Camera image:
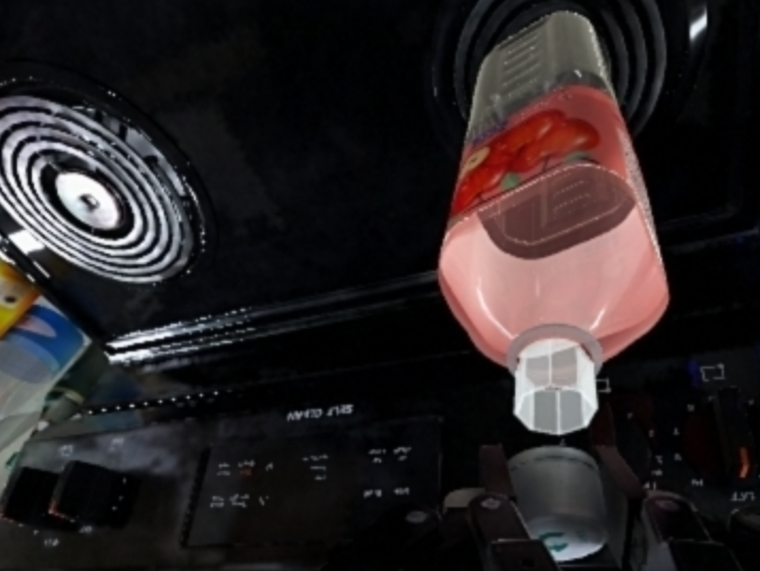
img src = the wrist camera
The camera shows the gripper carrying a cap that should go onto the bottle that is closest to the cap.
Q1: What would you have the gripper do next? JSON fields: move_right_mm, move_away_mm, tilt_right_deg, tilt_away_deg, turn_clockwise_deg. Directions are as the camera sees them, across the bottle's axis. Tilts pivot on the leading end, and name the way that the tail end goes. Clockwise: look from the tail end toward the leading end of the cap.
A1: {"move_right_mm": 2.3, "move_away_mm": -14.7, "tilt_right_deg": -7, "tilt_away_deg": 1, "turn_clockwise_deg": 0}
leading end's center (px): [548, 473]
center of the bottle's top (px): [554, 411]
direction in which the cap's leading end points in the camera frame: [0.00, -0.73, 0.69]
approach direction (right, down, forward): [0.12, -0.74, 0.66]
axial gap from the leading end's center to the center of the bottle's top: 14.0 mm
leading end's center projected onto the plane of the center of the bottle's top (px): [547, 437]
